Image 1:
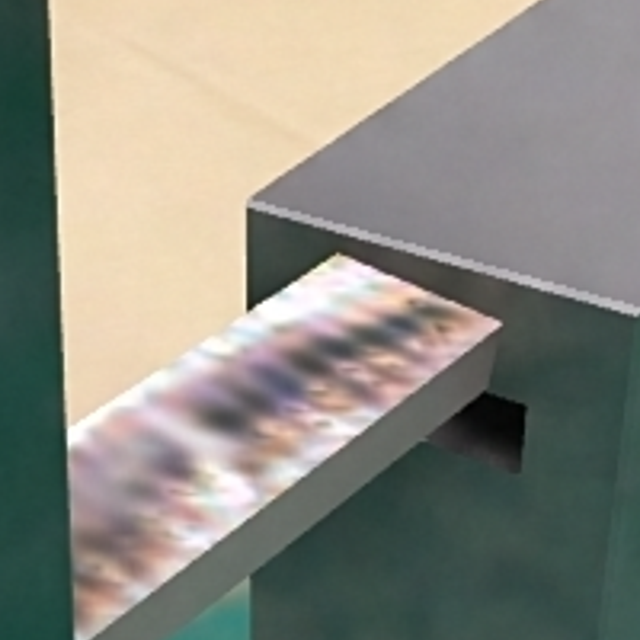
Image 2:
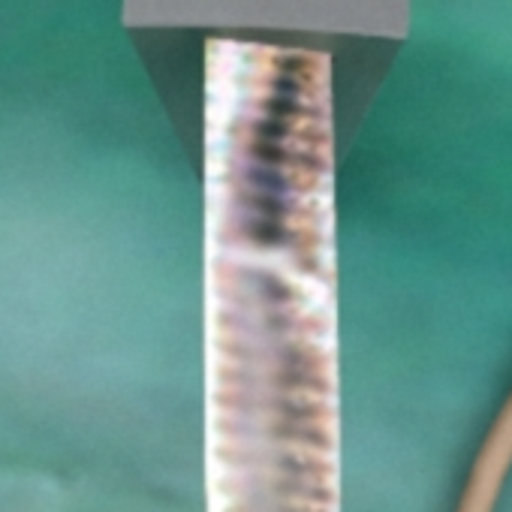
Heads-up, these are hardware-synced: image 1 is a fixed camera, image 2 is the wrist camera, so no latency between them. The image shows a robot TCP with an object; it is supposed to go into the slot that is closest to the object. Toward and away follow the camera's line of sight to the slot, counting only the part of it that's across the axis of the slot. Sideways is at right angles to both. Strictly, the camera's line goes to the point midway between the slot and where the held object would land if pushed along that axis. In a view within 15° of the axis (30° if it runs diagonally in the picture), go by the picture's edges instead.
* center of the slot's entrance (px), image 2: (270, 59)
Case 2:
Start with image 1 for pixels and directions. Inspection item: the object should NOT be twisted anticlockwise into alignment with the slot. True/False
False
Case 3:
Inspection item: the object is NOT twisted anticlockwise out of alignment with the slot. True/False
True
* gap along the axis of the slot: 0.9 mm
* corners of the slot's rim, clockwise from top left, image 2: (206, 50), (335, 56), (331, 70), (209, 64)
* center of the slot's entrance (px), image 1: (427, 408)
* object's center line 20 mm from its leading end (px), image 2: (266, 230)
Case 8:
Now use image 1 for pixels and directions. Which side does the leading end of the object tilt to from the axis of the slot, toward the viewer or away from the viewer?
away
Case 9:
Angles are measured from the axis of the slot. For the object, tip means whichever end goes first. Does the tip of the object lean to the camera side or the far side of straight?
It leans to the far side, by 6°.
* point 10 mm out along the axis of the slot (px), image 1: (331, 483)
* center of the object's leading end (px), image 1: (418, 314)
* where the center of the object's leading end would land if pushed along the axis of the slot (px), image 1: (427, 307)
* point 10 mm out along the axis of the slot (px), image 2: (264, 144)
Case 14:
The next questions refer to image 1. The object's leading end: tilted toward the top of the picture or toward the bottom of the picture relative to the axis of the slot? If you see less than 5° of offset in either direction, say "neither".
neither
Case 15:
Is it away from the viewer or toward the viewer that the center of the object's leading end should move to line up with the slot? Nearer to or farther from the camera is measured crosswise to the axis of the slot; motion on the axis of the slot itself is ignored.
away
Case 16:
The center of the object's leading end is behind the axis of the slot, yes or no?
no
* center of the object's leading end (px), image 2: (266, 47)
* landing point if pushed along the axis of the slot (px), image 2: (267, 39)
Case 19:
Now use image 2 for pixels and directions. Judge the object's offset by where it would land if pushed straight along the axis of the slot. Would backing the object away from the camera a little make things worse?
No
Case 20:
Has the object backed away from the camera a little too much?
No
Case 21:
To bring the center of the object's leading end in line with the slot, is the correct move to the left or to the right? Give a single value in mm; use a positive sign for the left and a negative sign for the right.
-0.5
